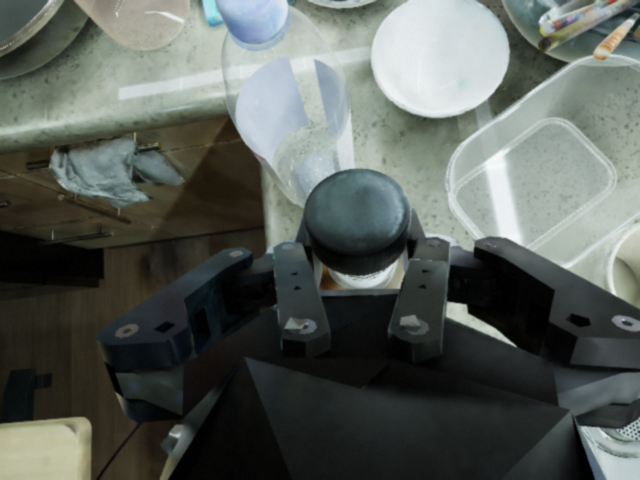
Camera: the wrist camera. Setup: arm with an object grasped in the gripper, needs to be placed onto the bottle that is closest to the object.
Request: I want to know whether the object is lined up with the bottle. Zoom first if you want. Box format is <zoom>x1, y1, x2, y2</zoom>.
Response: <zoom>300, 170, 460, 330</zoom>
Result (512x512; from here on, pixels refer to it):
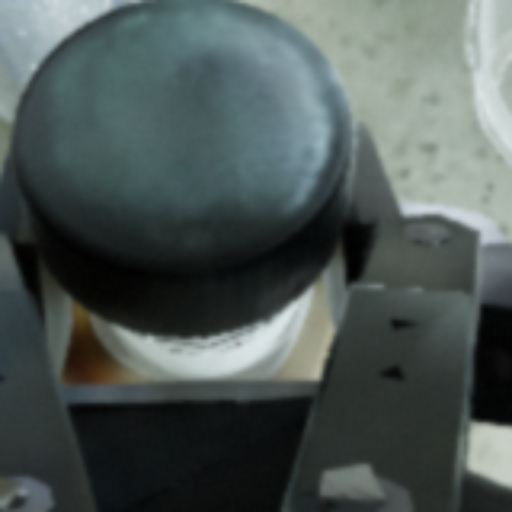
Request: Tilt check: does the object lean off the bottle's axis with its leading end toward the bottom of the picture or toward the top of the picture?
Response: Down
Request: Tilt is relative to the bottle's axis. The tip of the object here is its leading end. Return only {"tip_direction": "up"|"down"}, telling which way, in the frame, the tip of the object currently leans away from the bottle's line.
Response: {"tip_direction": "down"}
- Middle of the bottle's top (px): [194, 230]
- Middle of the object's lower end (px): [185, 193]
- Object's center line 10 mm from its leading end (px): [182, 149]
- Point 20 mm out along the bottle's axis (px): [192, 206]
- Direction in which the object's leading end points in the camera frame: [0.13, 0.52, 0.85]
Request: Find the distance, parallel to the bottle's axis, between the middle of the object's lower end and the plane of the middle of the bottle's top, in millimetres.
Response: Hard to tell when looking along the axis: roughly 23 to 42 mm. A side view would settle it.
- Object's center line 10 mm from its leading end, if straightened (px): [184, 177]
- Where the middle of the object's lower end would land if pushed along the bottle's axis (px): [189, 229]
